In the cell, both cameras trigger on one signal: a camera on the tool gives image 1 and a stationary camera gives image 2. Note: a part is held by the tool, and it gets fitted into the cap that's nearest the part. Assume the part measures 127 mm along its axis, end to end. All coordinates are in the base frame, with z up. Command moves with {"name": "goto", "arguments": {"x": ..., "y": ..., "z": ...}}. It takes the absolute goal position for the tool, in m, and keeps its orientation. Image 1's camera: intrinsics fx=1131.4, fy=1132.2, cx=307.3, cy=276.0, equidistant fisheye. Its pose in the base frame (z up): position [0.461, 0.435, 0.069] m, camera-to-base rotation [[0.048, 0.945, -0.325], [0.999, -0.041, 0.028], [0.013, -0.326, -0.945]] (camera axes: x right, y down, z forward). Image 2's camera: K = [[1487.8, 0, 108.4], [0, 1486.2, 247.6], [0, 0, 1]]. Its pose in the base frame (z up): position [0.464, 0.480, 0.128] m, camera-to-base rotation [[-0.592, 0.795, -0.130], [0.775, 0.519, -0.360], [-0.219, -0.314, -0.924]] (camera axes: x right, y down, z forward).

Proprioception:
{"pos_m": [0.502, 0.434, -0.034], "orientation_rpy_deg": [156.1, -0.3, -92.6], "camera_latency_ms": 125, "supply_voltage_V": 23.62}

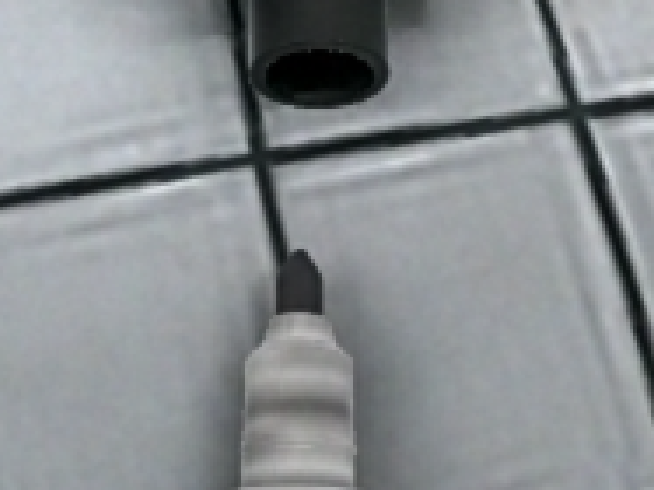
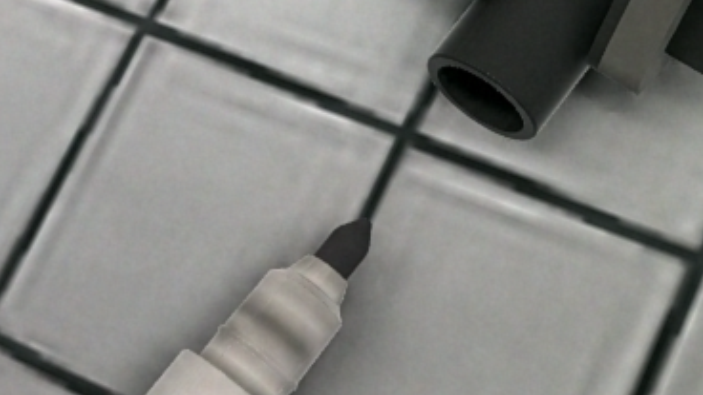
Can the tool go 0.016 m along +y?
{"name": "goto", "arguments": {"x": 0.502, "y": 0.450, "z": -0.034}}
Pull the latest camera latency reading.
125 ms
